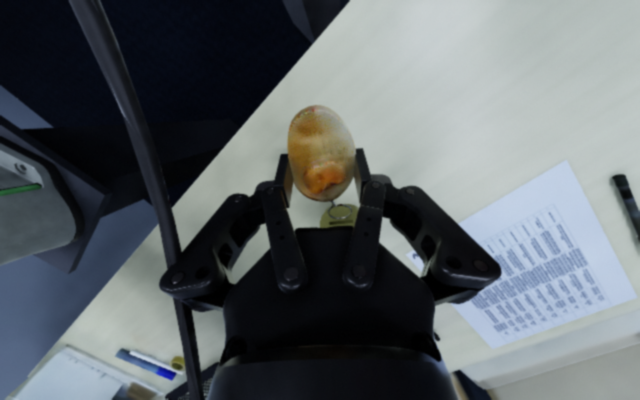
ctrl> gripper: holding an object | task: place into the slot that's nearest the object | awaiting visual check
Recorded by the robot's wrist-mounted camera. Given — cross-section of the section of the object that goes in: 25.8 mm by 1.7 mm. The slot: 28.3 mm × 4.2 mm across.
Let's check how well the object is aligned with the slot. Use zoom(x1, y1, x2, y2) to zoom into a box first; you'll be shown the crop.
zoom(290, 140, 390, 240)
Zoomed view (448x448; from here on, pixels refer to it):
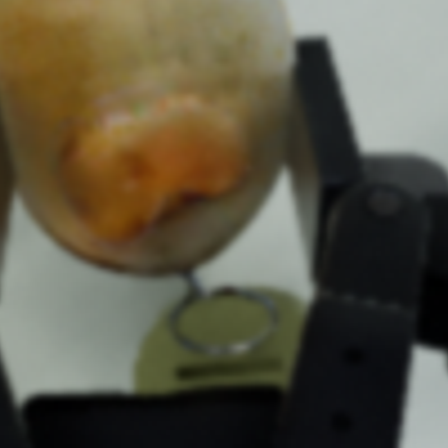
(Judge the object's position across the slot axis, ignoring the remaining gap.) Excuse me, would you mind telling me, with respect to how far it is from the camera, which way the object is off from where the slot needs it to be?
Too near the camera
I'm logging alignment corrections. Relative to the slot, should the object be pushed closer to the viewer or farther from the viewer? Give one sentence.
It should be pushed farther from the viewer.
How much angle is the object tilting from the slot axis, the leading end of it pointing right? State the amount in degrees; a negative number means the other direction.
-1.0
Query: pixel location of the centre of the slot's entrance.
(229, 369)
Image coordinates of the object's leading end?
(227, 352)
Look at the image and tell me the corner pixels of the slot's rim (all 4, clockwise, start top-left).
(174, 367), (284, 357), (286, 371), (175, 381)
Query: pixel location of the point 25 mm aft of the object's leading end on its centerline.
(219, 291)
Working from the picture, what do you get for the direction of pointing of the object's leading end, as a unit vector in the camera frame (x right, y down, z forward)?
[0.15, 0.62, 0.77]
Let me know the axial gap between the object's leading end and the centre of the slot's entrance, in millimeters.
11.5
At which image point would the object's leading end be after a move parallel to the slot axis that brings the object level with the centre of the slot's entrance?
(231, 377)
